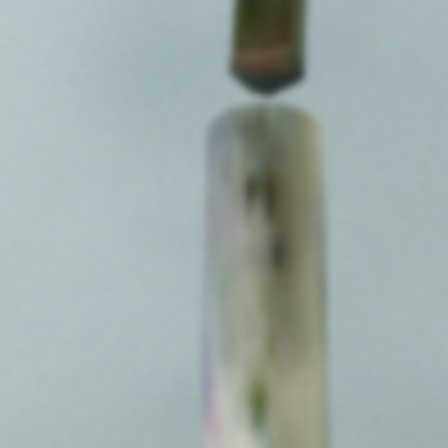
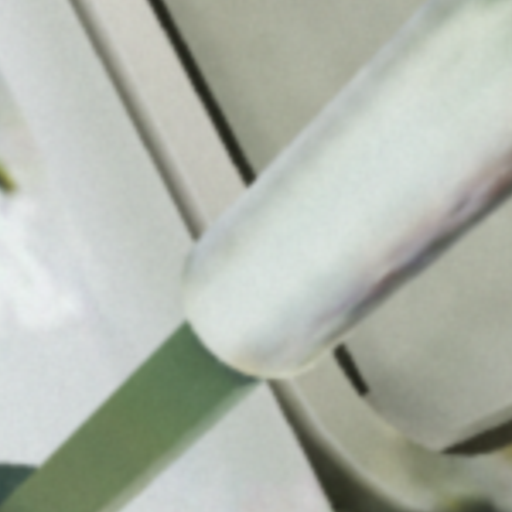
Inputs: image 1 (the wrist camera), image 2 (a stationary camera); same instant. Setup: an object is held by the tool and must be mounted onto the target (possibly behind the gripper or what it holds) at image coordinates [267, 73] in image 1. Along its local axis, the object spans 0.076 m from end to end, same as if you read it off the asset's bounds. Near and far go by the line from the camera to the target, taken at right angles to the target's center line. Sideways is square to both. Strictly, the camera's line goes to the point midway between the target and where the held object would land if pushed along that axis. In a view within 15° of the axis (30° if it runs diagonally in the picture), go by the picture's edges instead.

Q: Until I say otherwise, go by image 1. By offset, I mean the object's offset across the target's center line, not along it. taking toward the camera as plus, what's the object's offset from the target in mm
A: -2.7 mm
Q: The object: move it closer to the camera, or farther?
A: Closer
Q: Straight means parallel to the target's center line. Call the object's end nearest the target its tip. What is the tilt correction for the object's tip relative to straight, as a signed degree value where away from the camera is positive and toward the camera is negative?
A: +6°
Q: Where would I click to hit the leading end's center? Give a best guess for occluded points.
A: (265, 134)
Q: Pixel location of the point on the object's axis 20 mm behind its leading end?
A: (264, 305)
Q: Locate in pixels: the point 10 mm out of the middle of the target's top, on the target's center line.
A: (266, 147)
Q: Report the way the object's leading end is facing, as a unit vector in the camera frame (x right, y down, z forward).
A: [0.00, -0.96, 0.29]
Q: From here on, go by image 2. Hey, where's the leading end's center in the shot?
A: (259, 299)
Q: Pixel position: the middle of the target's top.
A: (245, 330)
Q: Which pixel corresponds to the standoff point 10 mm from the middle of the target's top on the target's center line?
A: (315, 270)
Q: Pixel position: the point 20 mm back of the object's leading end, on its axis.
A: (394, 172)
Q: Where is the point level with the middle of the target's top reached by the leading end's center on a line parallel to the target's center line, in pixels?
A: (216, 336)
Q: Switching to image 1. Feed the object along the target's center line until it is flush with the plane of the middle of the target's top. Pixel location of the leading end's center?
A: (265, 89)
